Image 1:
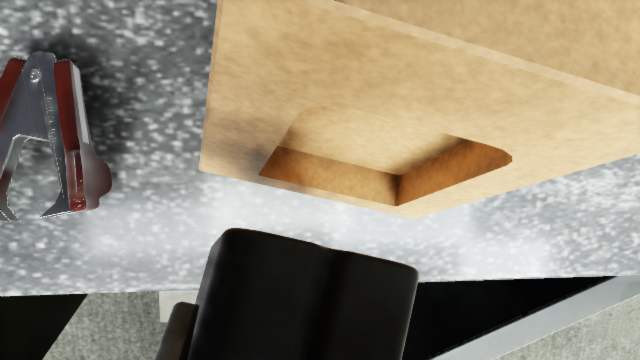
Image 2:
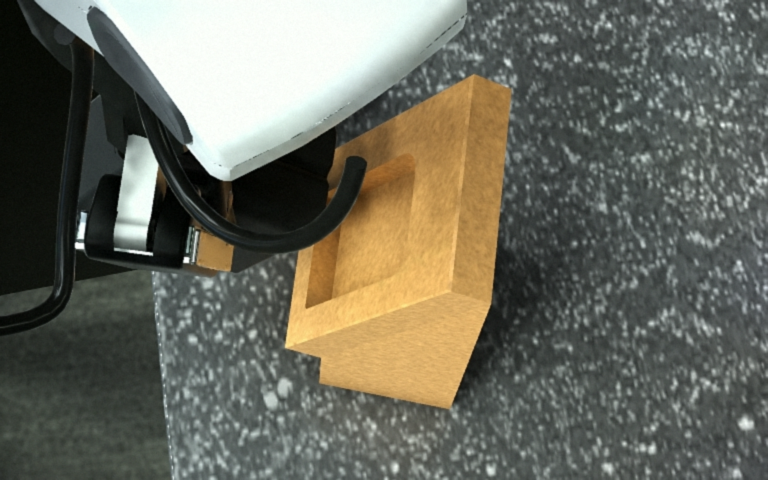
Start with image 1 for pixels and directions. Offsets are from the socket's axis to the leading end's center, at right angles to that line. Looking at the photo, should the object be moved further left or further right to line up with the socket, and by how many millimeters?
Further right, 12.2 mm
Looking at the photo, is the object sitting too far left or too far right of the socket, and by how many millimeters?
Too far left, 12.2 mm
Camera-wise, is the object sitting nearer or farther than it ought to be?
farther
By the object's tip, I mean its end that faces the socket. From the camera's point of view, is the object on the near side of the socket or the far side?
The far side.
